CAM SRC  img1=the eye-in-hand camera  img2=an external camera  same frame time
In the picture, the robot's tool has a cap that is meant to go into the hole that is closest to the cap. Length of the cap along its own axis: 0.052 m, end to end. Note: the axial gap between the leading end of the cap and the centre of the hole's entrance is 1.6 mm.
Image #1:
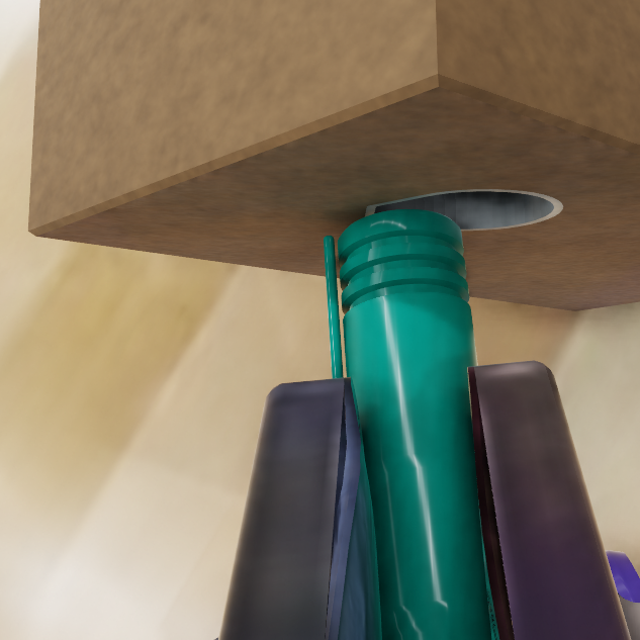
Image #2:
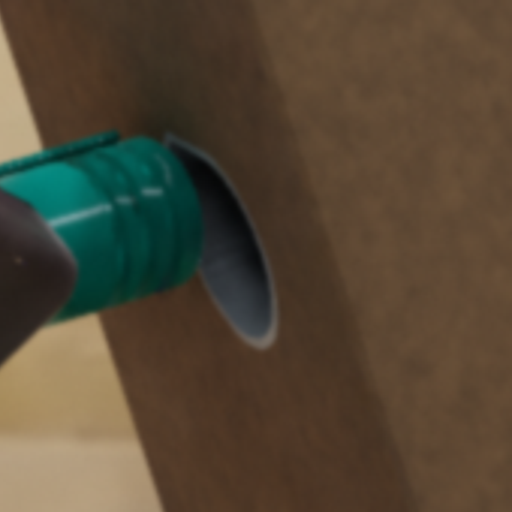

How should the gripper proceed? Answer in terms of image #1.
Swing the cap's back end 5° to the left and 13° further from the camera, pivoting on its leading end. Move the cap 7 mm to the right and 3 mm nearer to the camera. Then slide it straight in.
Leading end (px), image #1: [391, 235]
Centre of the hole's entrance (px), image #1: [463, 211]
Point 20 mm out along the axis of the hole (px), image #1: [470, 426]
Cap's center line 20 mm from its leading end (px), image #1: [413, 438]
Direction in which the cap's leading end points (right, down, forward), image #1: [-0.11, -0.91, 0.41]
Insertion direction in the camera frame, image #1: [-0.03, -0.98, 0.20]
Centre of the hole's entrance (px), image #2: [218, 237]
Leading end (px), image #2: [157, 203]
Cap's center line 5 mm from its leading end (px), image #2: [104, 220]
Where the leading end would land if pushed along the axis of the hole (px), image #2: [175, 196]
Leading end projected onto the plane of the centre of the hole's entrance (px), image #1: [391, 219]
